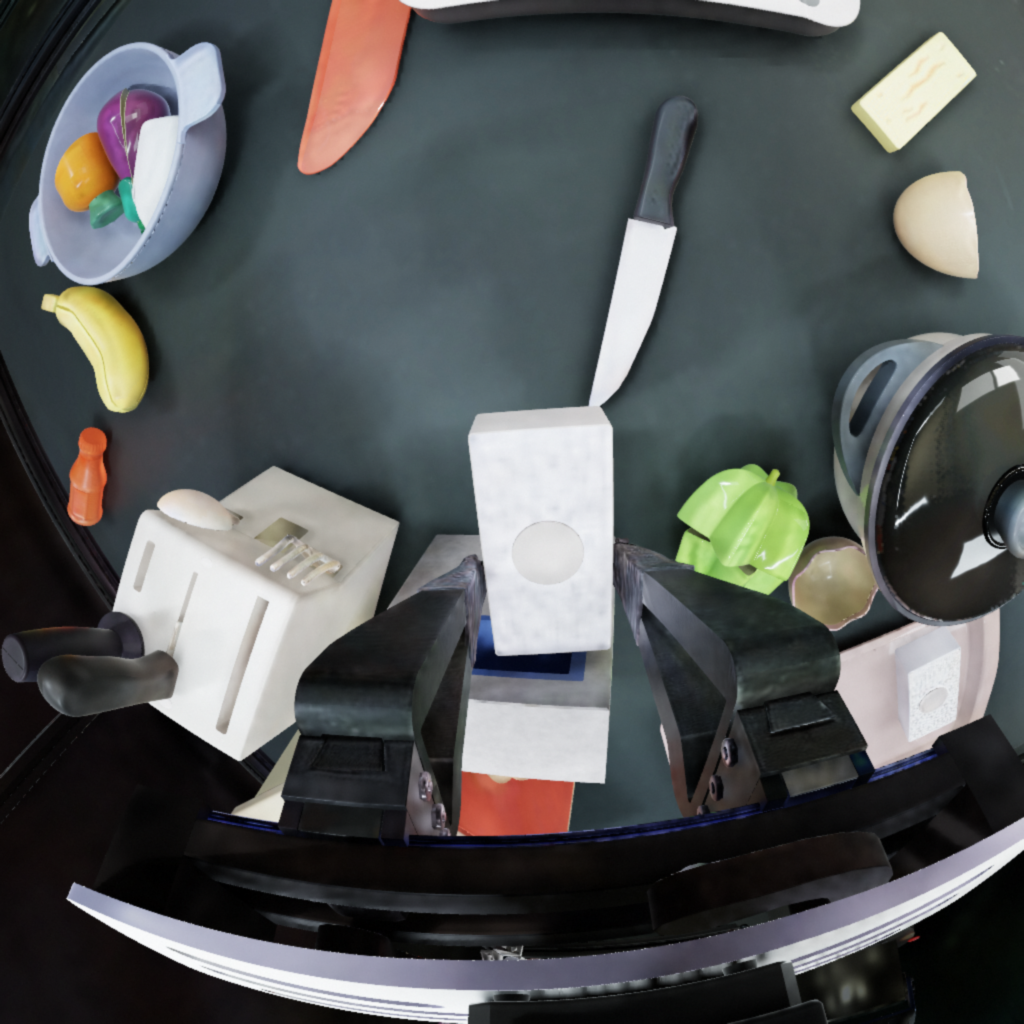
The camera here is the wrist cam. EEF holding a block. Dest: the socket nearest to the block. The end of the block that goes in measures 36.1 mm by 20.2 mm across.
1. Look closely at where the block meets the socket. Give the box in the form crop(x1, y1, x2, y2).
crop(320, 330, 790, 800)
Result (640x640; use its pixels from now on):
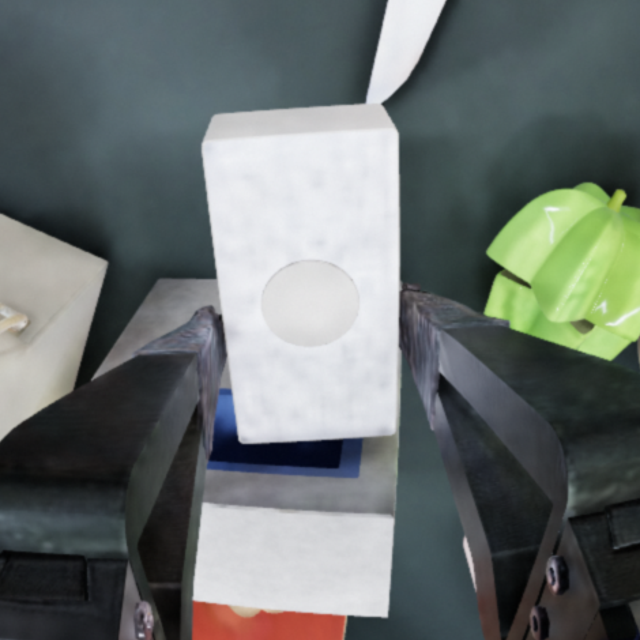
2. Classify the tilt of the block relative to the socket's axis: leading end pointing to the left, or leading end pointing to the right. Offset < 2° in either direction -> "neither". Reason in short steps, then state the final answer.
Leading end at (316, 413)
50 mm back along its center line: (305, 221)
If it were straight, that would be at (304, 220)
The difference has a component of 0.5 px to the right
At about 4.87 px/mm, that's 0.5 / 4.87 = 0.1 mm
Its tail end leans asin(0.1 / 50) = 0° that way
=> neither
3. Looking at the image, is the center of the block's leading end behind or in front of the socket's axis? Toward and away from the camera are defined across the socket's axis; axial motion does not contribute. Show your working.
Leading end at (316, 413), socket at (259, 428)
Gap along the axis ≈ 5.4 mm
Pushed straight in, it lands at (317, 430)
Its miss has a component of 7.1 px toward the viewer
Scale that way ≈ 2.57 px/mm
Offset = 7.1 / 2.57 = 2.8 mm
=> In front
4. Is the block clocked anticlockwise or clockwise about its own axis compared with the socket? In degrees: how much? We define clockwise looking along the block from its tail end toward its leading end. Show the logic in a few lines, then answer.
Across its leading end, its midline runs from (241, 417) to (391, 408)
Matched to the socket, that would run from (242, 410) to (391, 416)
So it's rolled about 9° anticlockwise
=> 9° anticlockwise
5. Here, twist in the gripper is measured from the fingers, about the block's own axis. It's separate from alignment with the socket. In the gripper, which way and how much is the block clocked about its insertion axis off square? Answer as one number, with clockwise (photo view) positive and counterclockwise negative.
2°
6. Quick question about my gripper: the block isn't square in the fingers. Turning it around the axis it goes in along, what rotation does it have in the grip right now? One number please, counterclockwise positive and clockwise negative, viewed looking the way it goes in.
-2°
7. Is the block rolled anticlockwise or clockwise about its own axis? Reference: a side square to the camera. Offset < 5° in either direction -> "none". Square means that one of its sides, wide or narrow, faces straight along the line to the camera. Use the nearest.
none
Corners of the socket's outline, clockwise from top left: (192, 393), (348, 400), (339, 468), (164, 456)
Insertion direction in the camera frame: [0.09, 0.91, 0.42]
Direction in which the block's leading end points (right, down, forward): [0.08, 0.90, 0.42]
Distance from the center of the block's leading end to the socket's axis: 14.3 mm
